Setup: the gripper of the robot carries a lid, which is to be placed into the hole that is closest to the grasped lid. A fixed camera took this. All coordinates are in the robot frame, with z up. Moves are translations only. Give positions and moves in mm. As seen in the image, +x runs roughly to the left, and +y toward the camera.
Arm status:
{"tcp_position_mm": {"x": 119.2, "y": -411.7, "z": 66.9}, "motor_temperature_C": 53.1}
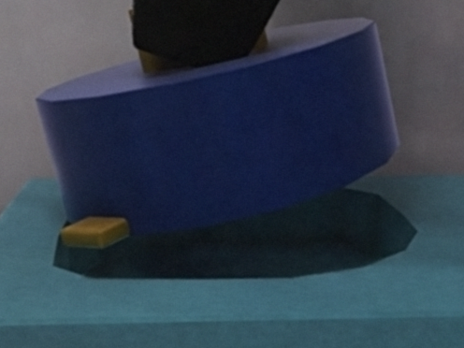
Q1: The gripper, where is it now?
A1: {"x": 119.2, "y": -411.7, "z": 66.9}

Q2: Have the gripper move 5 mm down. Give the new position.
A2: {"x": 119.2, "y": -411.7, "z": 61.9}

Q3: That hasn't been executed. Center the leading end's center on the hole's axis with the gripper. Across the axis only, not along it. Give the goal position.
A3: {"x": 118.5, "y": -403.4, "z": 66.9}
